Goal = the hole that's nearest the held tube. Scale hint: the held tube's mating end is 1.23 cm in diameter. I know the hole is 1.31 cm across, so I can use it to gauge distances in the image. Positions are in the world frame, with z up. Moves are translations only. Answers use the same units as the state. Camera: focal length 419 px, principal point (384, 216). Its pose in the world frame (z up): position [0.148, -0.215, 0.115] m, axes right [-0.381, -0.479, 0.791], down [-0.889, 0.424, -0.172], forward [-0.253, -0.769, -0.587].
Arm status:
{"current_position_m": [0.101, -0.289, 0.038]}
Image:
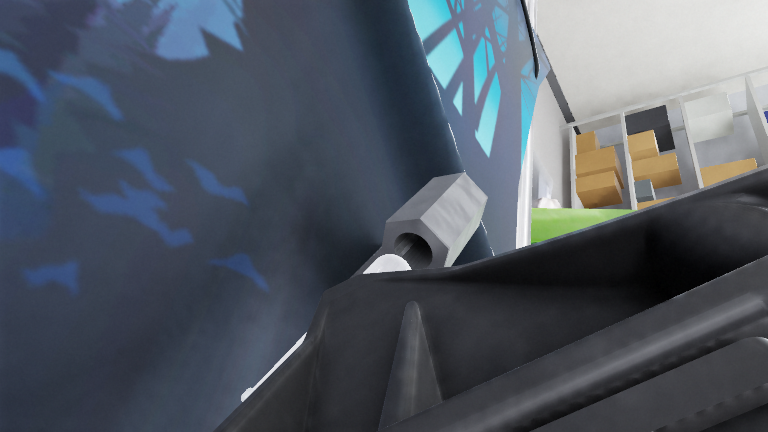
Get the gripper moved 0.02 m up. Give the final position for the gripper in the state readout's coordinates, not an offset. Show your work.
Now at [0.101, -0.289, 0.038]
Move by [0.000, 0.000, 0.020]
x: 0.101 + 0.000 = 0.101
y: -0.289 + 0.000 = -0.289
z: 0.038 + 0.020 = 0.058
Answer: [0.101, -0.289, 0.058]
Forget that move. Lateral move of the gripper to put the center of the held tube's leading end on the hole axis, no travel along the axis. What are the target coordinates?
[0.100, -0.289, 0.037]
